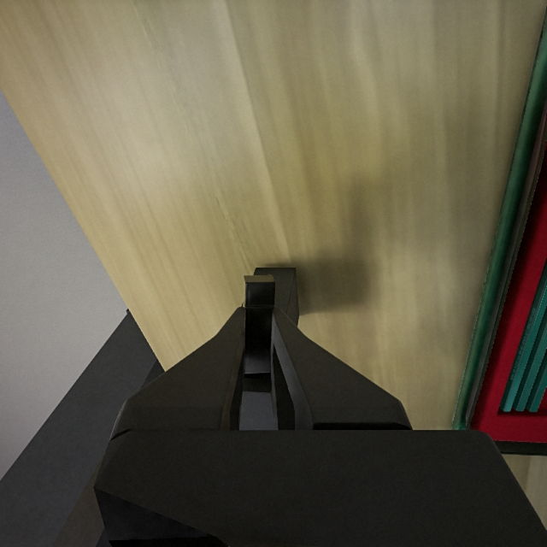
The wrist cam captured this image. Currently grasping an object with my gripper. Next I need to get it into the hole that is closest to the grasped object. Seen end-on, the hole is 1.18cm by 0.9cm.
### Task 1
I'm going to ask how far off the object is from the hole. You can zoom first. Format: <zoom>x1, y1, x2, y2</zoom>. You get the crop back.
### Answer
<zoom>200, 260, 370, 430</zoom>
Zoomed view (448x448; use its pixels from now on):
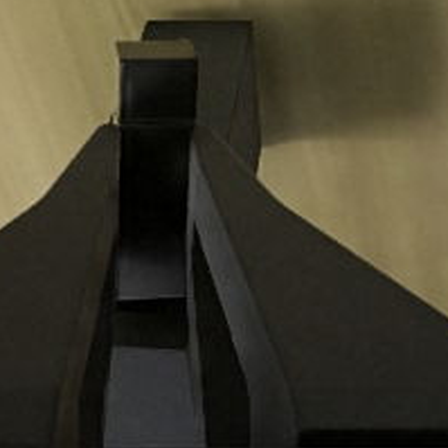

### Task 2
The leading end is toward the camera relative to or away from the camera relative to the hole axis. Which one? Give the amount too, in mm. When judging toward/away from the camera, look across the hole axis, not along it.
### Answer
toward, 3.7 mm

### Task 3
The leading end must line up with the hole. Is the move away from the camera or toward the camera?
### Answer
away

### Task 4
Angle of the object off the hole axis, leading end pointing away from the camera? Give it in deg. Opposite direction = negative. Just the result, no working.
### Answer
-11.4

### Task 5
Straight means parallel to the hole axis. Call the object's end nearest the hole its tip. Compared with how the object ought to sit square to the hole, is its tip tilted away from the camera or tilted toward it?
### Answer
Toward it

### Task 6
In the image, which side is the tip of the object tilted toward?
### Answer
Left

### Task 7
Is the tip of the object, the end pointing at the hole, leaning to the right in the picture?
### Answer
No

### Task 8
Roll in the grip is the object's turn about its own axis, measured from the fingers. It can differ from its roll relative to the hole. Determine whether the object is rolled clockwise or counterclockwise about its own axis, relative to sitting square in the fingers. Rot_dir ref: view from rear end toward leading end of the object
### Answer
counterclockwise

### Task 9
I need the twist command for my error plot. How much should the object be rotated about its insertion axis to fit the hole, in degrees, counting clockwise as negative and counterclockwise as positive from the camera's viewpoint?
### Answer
-17.9°

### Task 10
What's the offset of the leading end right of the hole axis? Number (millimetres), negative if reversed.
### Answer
4.1

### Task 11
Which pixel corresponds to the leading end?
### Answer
[149, 284]

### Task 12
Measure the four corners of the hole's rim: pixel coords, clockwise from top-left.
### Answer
[93, 268], [164, 271], [154, 313], [80, 309]

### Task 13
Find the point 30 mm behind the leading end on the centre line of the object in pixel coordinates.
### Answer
[154, 105]

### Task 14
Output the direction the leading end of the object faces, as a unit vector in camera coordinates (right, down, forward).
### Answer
[-0.04, 0.95, 0.32]

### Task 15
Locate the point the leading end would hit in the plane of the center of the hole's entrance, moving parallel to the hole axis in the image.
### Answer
[151, 302]

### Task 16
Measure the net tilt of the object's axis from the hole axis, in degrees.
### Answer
14.7 degrees

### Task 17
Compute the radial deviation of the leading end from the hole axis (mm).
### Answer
5.5 mm
